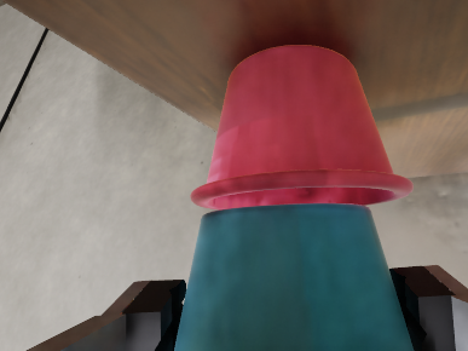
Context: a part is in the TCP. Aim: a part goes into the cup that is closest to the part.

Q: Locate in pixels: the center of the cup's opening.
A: (299, 203)
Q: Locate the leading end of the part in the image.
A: (285, 211)
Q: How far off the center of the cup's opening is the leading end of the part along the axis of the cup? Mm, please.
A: 2 mm
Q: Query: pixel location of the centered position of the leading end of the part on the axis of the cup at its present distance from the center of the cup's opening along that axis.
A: (300, 210)
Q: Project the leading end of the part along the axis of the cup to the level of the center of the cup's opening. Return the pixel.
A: (285, 204)
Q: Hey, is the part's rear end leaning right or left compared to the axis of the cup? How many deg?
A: right, 0.3 deg
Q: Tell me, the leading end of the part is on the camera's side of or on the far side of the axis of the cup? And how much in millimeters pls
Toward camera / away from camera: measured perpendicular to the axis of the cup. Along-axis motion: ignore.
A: Unclear from this view: probably between 3 mm to the camera's side and 12 mm to the far side. A closer look or another angle would help.
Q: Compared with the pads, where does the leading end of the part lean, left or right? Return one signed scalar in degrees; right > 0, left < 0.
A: 0.2
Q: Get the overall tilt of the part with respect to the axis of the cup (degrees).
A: 0.4 deg
